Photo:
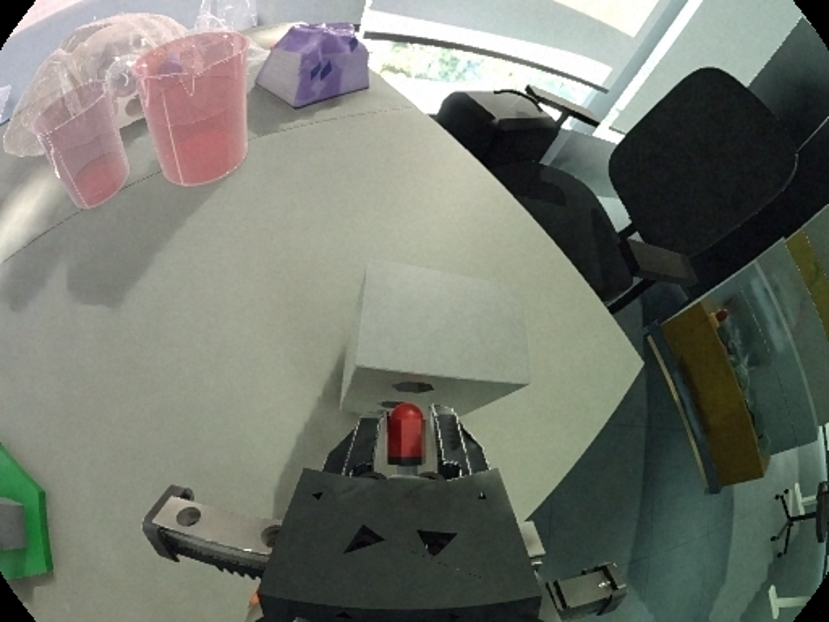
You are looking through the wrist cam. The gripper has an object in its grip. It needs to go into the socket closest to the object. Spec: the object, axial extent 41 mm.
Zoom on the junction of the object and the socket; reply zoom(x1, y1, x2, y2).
zoom(340, 310, 510, 480)
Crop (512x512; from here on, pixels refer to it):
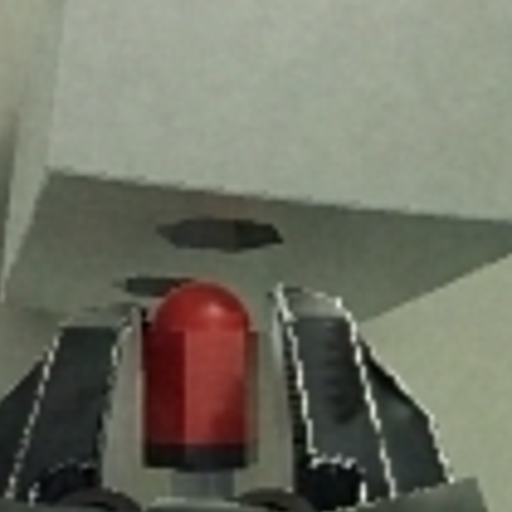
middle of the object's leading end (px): (200, 281)
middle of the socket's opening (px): (220, 235)
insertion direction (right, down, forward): [0.03, -0.88, 0.47]
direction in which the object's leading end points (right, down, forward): [-0.01, -0.94, 0.34]
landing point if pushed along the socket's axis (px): (203, 228)
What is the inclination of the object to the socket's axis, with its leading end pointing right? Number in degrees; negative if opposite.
-3
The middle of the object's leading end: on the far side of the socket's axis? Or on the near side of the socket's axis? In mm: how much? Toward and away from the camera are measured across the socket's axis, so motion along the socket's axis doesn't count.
Unclear from this view: probably between 13.0 mm to the near side and 1.0 mm to the near side. I'd look again from closer, or from another side.
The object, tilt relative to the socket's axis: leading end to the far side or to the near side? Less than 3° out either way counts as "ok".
near side
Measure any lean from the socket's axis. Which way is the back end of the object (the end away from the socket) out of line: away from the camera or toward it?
Away from the camera
